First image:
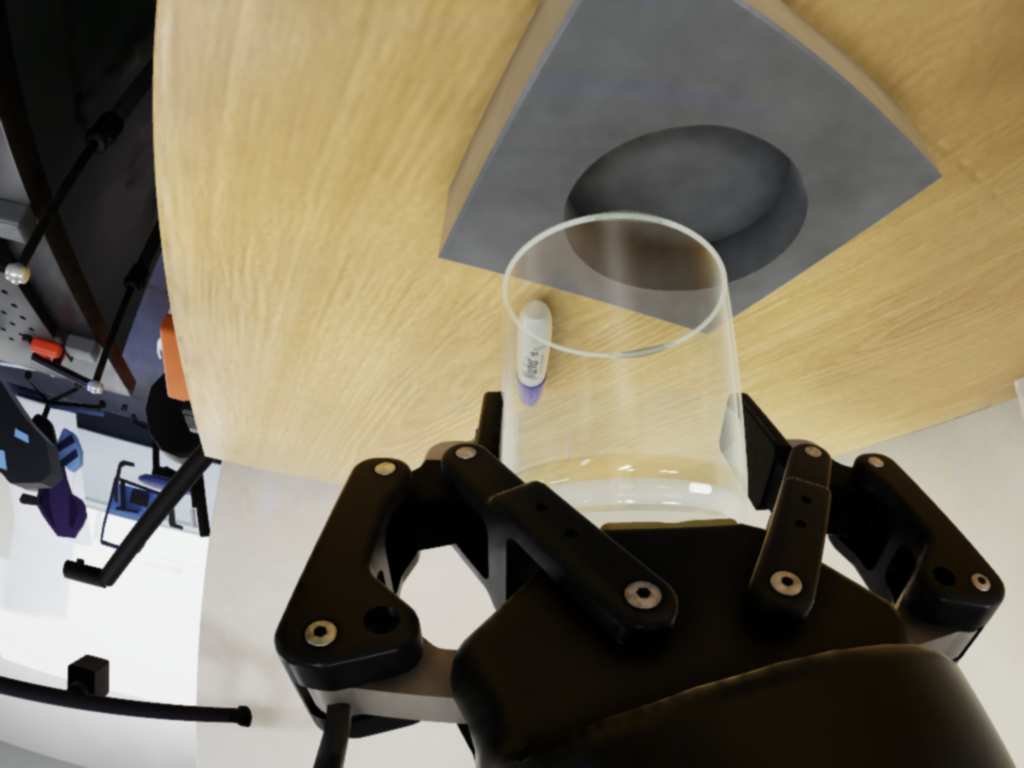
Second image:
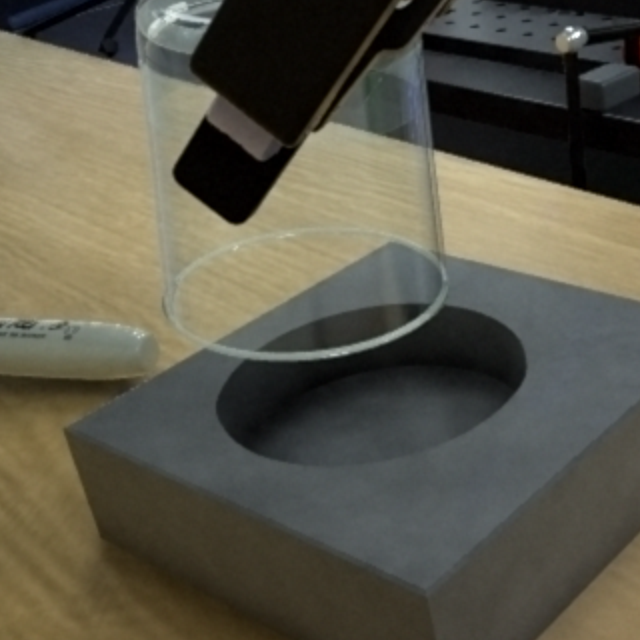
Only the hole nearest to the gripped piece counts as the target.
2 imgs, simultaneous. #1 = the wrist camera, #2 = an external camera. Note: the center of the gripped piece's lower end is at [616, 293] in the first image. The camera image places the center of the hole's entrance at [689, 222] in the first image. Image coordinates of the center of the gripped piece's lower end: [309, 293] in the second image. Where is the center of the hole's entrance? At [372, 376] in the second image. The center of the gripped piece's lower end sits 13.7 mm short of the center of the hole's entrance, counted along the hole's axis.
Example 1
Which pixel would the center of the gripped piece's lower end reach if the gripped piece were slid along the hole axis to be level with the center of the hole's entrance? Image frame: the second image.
[317, 333]
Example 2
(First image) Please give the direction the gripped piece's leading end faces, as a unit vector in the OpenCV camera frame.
[0.06, -0.88, 0.47]
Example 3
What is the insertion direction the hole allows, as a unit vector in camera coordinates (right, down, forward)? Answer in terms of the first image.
[0.05, -0.92, 0.38]
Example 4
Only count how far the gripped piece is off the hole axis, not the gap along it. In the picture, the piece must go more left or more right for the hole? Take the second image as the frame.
More right
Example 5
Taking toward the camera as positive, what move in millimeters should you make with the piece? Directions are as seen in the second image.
32.1 mm
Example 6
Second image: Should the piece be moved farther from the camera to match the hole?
No
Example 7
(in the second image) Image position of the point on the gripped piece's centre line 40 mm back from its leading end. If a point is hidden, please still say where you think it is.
[295, 166]
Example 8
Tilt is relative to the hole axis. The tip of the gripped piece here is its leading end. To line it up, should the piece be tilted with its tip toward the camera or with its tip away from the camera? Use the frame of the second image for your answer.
Tilt it 2° with its tip toward the camera.
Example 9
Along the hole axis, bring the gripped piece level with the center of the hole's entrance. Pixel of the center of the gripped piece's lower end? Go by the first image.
[614, 262]
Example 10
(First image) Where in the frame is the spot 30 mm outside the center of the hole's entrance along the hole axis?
[702, 296]
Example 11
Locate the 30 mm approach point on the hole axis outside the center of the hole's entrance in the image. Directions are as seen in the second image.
[354, 280]
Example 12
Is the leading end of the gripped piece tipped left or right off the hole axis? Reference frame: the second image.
Left
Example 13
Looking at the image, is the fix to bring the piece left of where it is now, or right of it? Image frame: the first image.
The fix is to bring it right.
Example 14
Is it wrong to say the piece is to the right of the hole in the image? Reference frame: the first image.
Yes
